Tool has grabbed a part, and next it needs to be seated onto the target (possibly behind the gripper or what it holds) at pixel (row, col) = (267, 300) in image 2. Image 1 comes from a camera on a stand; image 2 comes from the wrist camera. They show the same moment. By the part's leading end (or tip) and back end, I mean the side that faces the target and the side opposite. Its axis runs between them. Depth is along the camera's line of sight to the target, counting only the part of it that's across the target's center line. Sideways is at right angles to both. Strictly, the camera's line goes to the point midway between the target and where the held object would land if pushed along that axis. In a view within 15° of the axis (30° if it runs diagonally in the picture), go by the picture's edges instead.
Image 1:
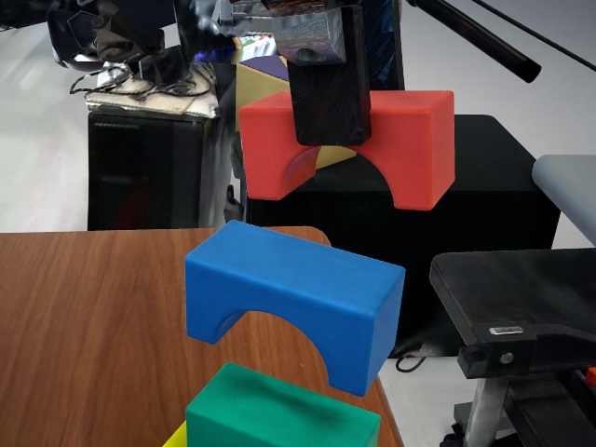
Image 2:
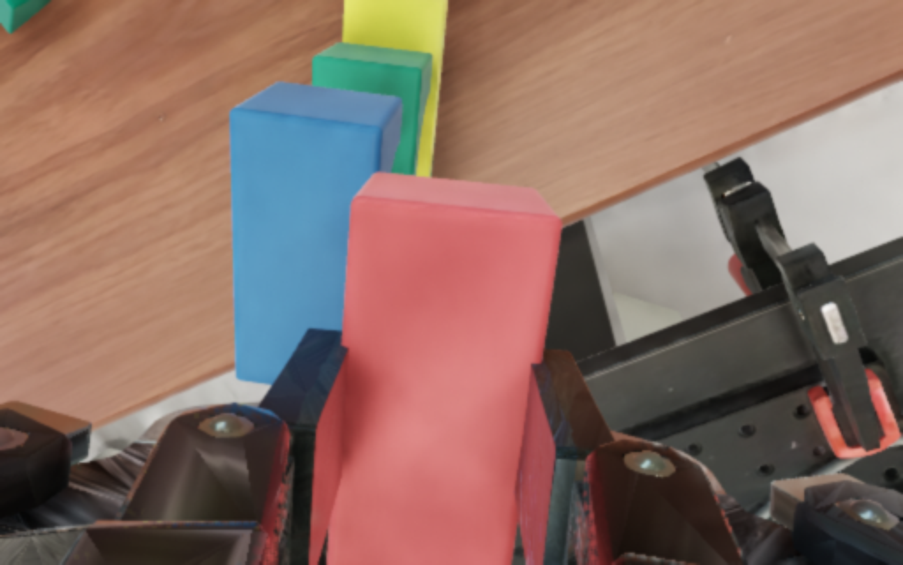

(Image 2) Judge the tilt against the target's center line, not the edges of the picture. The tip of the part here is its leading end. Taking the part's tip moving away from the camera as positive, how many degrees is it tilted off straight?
11°

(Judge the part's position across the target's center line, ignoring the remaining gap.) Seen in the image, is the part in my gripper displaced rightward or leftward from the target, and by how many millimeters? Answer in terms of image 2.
Rightward, 29.8 mm
